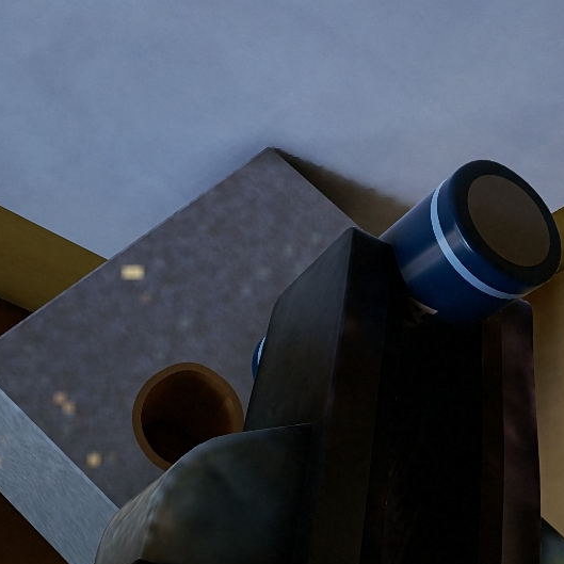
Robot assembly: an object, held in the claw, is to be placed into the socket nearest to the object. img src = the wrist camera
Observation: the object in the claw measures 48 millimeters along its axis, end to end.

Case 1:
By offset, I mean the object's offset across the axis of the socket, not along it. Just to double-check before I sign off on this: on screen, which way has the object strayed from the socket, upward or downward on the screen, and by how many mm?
Downward, 5 mm

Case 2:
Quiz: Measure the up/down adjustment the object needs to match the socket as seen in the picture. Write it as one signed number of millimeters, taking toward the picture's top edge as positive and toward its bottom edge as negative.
+5 mm

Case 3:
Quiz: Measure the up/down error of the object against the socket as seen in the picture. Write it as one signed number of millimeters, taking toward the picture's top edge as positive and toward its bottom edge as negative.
-5 mm

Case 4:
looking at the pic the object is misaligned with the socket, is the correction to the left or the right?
to the left

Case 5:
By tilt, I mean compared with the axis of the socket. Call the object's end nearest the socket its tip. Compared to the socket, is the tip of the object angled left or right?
Left.

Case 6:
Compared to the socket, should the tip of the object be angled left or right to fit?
Right.

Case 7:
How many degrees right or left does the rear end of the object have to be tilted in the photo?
8° left.

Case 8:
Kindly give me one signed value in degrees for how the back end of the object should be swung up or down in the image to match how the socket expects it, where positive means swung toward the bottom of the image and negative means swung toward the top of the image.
-2°

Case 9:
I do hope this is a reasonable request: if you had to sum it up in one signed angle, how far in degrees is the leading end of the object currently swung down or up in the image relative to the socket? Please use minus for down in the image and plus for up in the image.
+2°

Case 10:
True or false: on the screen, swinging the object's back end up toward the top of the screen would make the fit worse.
False
